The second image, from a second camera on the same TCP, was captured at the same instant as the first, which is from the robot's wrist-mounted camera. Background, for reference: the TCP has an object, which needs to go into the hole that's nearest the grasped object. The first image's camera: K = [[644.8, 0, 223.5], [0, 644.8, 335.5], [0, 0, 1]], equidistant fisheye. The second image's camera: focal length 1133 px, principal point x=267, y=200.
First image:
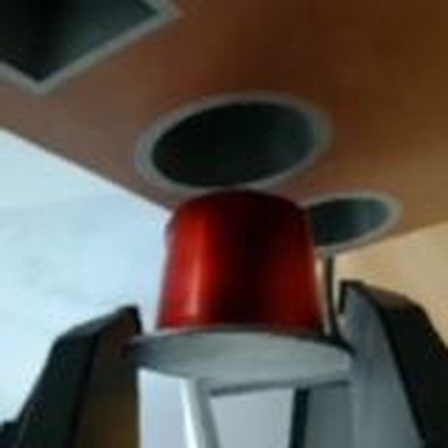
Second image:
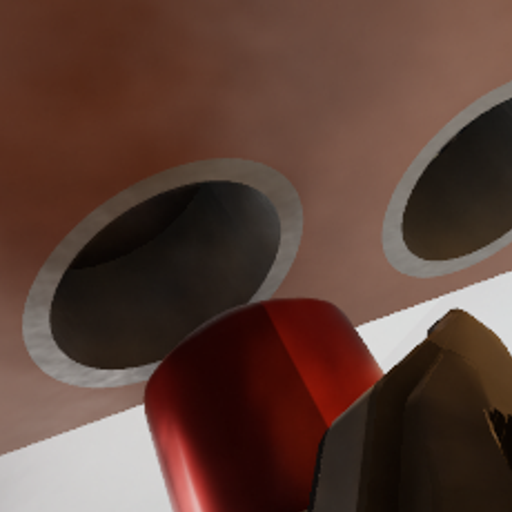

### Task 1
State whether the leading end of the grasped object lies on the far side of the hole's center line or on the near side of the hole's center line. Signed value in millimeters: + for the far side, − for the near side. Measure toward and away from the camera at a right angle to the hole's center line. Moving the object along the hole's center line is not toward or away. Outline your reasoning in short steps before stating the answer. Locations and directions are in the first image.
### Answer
The first image: leading end at x=240, y=201, hole at x=234, y=149
The second image: leading end at x=232, y=332, hole at x=170, y=280
Let g be the gap along the axis, d the offset away from the first image's camera, and s the offset to the right in the first image
s ≈ -0.5 mm
In the first image it looks 8.9 mm out along the axis: 0.87 g + 0.49 d = 8.9
In the second image it looks 2.5 mm across the axis (right is positive): 0.64 d + 0.77 s = 2.5
Solving: g = 7.7 mm, d = 4.5 mm
So: 4.5
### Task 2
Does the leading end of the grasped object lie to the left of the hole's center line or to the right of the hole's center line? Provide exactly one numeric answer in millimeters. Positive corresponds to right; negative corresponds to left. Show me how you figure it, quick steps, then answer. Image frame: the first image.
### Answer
Leading end at x=240, y=201, hole at x=234, y=149
Gap along the axis ≈ 7.7 mm
Pushed straight in, it lands at x=233, y=162
Its miss has a component of 3.0 px left
Scale that way ≈ 5.8 px/mm
Offset = 3.0 / 5.8 = 0.5 mm
So: -0.5
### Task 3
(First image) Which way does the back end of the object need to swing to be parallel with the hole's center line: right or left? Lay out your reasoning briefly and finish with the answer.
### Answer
Leading end at x=240, y=201
20 mm back along its center line: x=239, y=313
If it were straight, that would be at x=260, y=312
The difference has a component of 20.8 px left
At about 6.19 px/mm, that's 20.8 / 6.19 = 3.4 mm
Its back end leans asin(3.4 / 20) = 10° that way, so its leading end points right
So: right
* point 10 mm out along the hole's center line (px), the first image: x=243, y=201
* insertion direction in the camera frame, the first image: [-0.15, -0.96, 0.23]
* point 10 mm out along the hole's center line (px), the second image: x=212, y=345
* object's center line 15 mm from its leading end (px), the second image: x=287, y=453
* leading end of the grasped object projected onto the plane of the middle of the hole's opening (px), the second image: x=200, y=284
